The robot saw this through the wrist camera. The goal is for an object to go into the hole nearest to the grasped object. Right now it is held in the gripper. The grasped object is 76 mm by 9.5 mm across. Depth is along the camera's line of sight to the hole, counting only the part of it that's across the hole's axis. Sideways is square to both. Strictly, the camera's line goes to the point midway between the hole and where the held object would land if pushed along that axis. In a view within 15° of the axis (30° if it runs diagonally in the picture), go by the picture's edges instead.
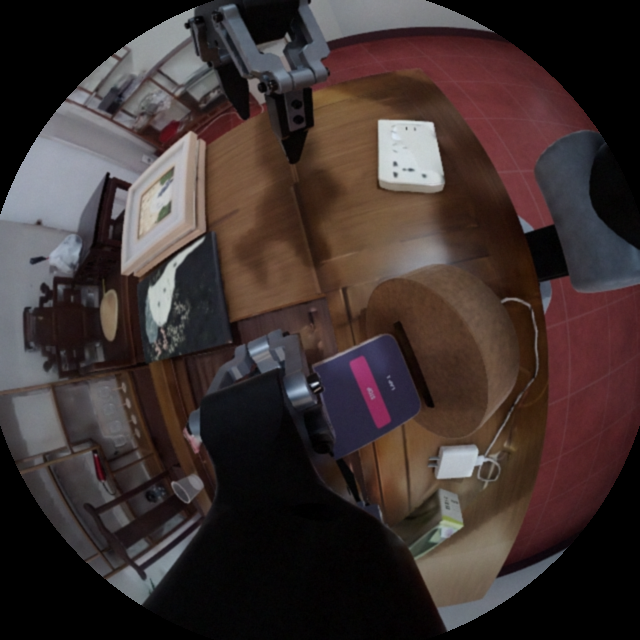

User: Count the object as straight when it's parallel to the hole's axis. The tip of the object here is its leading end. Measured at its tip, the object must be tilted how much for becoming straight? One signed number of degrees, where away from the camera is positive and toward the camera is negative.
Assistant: +3.0°
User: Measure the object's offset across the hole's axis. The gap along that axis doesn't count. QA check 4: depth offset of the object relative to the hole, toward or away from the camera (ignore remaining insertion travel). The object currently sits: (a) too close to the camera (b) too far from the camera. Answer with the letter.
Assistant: b
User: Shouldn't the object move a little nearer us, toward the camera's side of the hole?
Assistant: Yes
